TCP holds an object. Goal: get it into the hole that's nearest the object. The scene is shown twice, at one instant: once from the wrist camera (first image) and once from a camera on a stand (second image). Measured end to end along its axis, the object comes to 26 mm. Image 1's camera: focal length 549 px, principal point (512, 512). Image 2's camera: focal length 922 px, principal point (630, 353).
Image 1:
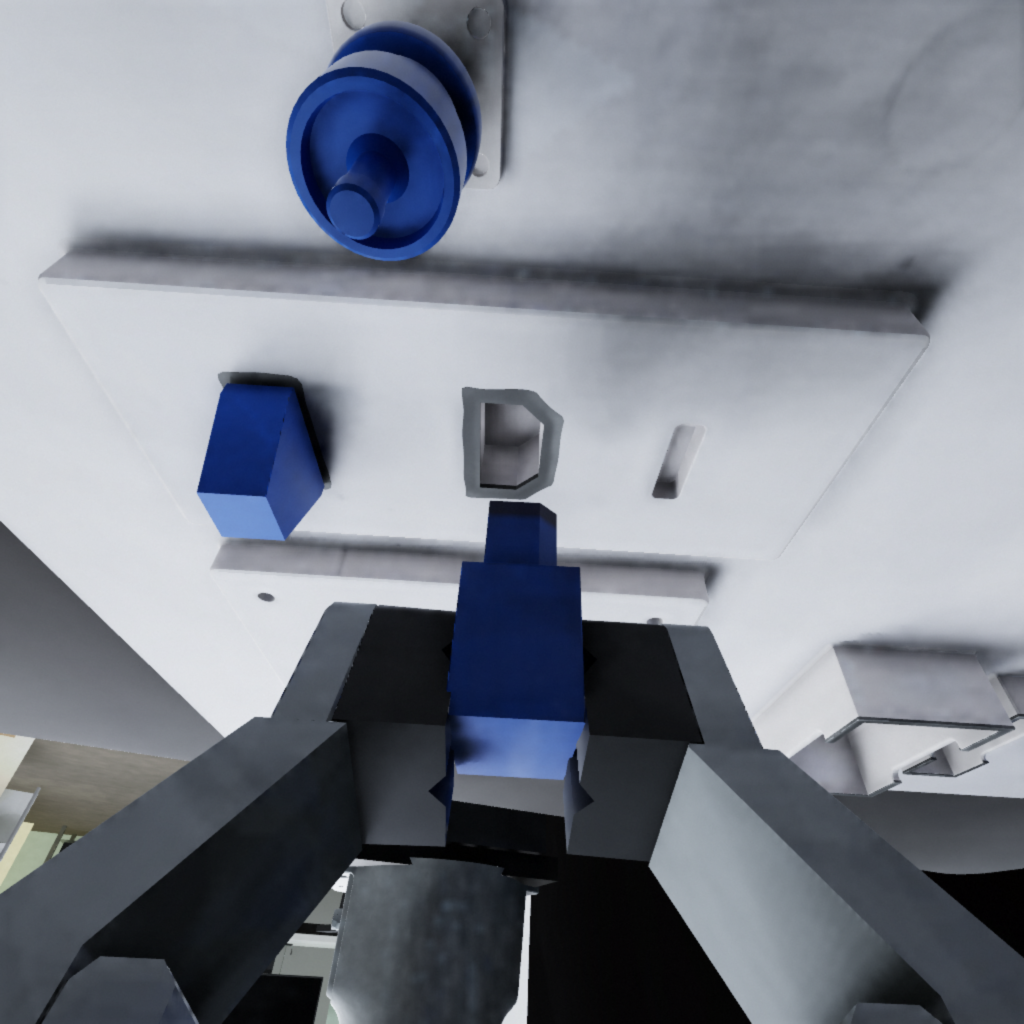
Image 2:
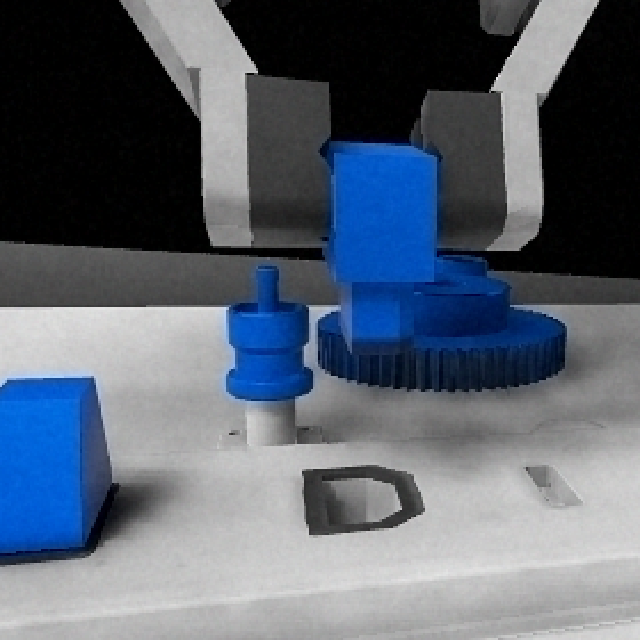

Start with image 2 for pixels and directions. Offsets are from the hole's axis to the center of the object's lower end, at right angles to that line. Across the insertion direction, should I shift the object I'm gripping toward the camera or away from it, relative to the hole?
I should shift it toward the camera.
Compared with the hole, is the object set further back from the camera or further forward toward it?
Further back
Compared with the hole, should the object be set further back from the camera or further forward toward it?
Further forward
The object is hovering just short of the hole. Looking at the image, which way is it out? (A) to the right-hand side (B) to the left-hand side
A
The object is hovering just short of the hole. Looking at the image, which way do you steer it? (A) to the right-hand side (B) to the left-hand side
B
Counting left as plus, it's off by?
-1.9 mm
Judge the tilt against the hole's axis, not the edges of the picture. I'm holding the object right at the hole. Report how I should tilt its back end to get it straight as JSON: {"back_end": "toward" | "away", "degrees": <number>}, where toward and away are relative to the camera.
{"back_end": "away", "degrees": 2}
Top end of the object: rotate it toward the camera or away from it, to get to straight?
Away
